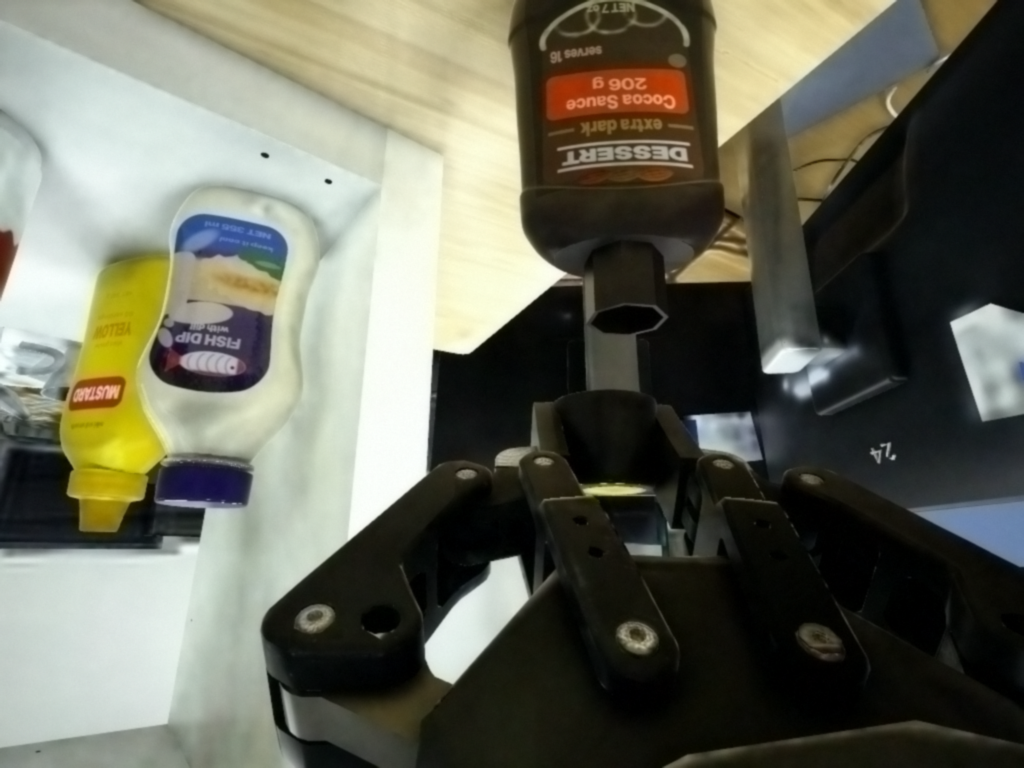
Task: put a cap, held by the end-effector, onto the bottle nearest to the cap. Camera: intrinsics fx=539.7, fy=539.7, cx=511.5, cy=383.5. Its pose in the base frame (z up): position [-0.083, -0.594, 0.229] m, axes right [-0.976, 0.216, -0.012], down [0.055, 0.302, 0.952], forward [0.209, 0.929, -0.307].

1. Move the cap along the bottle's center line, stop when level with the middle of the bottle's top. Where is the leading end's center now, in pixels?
[599, 320]
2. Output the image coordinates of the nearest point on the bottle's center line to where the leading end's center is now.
[631, 405]
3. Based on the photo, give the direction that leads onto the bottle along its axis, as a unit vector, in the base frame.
[0.00, 0.00, -1.00]
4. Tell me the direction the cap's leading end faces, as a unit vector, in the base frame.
[0.00, 0.01, -1.00]
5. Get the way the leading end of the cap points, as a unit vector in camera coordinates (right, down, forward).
[0.01, -0.95, 0.31]
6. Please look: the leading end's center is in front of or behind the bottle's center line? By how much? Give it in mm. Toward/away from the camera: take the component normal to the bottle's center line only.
2 mm in front
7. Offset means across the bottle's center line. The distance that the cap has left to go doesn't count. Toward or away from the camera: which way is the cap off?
Toward the camera
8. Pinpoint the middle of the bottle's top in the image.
[626, 320]
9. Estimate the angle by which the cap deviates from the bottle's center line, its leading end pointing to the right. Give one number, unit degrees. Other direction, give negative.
0
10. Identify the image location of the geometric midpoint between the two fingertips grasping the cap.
[598, 432]
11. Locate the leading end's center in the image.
[603, 404]
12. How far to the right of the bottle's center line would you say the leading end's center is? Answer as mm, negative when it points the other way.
-9
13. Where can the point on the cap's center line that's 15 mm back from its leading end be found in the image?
[605, 452]
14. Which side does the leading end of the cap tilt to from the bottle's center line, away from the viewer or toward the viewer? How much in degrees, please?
0°
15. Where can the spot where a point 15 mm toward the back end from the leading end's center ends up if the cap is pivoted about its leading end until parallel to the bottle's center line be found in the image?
[605, 452]
